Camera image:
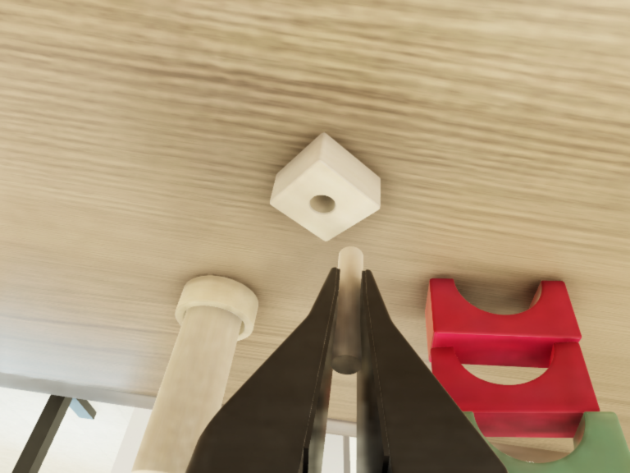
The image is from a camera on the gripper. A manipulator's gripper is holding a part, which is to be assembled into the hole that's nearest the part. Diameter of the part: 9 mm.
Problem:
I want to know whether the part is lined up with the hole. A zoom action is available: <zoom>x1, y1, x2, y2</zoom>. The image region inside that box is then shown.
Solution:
<zoom>250, 160, 470, 380</zoom>
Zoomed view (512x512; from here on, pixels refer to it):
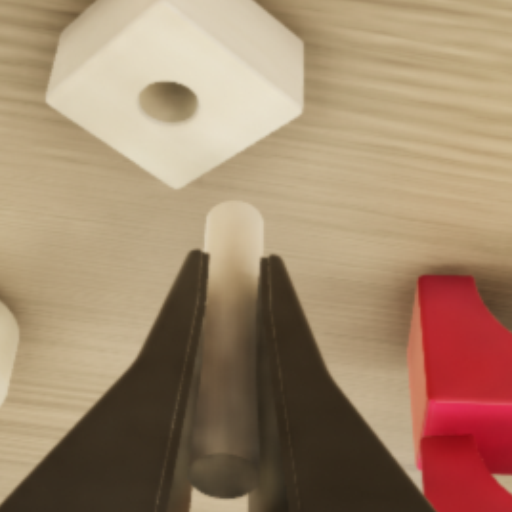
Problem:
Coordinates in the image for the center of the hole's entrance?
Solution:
(167, 105)
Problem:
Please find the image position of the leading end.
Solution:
(234, 221)
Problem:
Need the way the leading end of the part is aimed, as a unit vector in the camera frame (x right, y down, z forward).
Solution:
[0.09, -0.61, 0.79]
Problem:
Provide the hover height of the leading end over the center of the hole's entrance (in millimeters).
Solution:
10.0 mm
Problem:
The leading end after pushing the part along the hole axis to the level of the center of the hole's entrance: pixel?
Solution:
(237, 174)
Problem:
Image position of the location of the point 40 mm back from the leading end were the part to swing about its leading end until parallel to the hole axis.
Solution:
(219, 453)
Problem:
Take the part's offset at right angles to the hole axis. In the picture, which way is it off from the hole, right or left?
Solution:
right
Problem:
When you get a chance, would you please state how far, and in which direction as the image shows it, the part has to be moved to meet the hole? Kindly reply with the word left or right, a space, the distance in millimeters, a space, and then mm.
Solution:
left 12.2 mm
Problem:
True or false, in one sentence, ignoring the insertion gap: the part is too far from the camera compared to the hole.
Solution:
True, it is too far from the camera.
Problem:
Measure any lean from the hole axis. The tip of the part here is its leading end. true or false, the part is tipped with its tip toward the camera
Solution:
false
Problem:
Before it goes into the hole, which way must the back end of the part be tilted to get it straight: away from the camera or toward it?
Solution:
The back end must be tilted 11° away from the camera.
